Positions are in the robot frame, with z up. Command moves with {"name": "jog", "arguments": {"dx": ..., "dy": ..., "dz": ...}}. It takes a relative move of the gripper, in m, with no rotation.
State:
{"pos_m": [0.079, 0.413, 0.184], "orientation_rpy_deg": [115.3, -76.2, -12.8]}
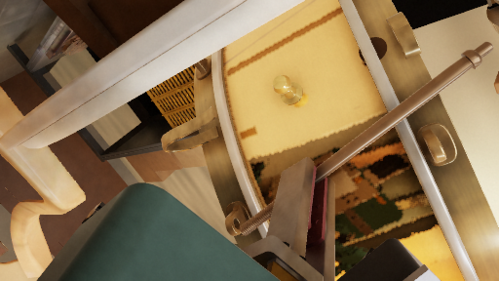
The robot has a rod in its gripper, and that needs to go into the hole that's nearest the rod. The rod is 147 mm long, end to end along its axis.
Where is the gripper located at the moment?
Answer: [0.079, 0.413, 0.184]
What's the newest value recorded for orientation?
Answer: [115.3, -76.2, -12.8]
